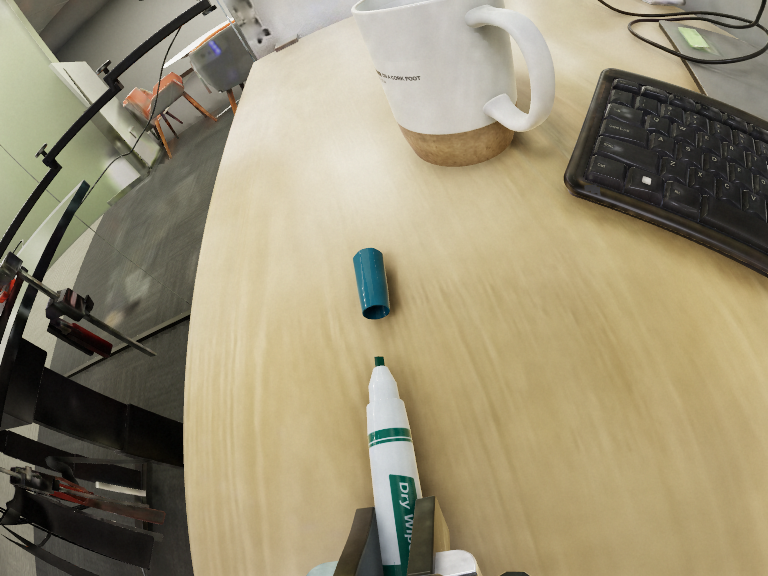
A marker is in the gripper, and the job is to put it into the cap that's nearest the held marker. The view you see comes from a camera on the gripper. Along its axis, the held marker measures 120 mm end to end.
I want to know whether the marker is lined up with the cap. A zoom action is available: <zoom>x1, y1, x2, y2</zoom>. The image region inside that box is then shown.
<zoom>300, 270, 450, 420</zoom>
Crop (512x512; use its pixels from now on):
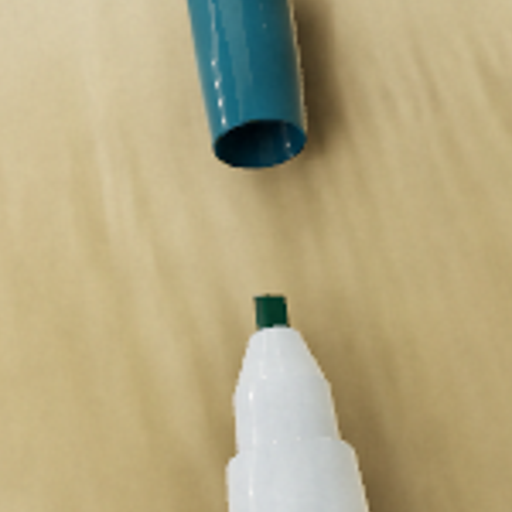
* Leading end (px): (266, 290)
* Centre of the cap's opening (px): (260, 144)
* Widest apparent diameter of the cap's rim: 90 px
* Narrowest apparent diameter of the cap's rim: 47 px
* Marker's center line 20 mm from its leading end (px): (284, 430)
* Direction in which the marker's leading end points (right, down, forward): [-0.12, -0.76, 0.63]
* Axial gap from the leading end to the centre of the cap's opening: 24.8 mm
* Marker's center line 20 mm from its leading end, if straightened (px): (287, 433)
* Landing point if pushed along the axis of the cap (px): (243, 132)

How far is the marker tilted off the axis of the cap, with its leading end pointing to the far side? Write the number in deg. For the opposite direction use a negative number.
4

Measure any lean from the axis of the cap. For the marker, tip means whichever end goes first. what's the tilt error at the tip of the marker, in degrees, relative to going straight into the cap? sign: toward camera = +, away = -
-4°

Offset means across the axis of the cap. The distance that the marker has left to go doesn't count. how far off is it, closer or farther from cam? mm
closer, 4.0 mm
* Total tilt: 4°
